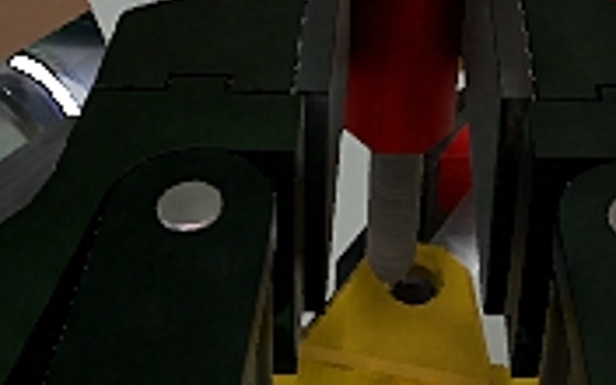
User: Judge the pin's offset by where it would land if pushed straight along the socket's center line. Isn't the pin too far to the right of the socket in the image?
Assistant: No
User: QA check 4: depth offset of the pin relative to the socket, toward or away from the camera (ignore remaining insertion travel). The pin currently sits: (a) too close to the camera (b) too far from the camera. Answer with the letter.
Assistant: a
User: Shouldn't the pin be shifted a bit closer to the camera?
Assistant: No
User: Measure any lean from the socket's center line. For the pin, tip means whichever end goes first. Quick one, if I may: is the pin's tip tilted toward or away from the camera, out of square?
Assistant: Away
